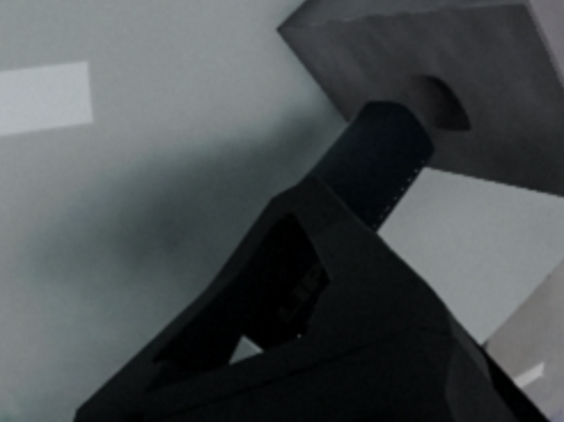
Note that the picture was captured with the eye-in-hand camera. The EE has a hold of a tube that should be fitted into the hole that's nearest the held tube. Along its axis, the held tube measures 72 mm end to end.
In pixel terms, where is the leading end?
[401, 127]
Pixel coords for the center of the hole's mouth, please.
[436, 103]
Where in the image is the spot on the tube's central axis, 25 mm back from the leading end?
[351, 193]
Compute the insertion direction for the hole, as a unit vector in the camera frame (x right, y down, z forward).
[0.63, -0.72, 0.28]
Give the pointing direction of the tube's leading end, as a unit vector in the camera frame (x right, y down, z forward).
[0.60, -0.72, 0.35]
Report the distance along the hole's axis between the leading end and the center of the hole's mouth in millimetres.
11.1 mm
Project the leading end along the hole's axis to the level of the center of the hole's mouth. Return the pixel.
[422, 101]
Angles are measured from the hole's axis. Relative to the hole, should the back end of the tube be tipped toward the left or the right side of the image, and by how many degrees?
Toward the left side, 2 degrees
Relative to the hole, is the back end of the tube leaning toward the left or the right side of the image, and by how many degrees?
Toward the right side, 2 degrees
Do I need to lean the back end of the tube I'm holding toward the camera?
No.
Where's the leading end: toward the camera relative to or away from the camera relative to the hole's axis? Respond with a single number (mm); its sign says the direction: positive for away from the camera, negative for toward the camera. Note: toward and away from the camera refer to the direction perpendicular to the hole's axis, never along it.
+4.3
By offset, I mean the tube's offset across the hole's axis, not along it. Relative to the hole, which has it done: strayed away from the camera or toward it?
away
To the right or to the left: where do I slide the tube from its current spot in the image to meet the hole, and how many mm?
To the right, 3.5 mm
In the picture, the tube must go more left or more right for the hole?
More right
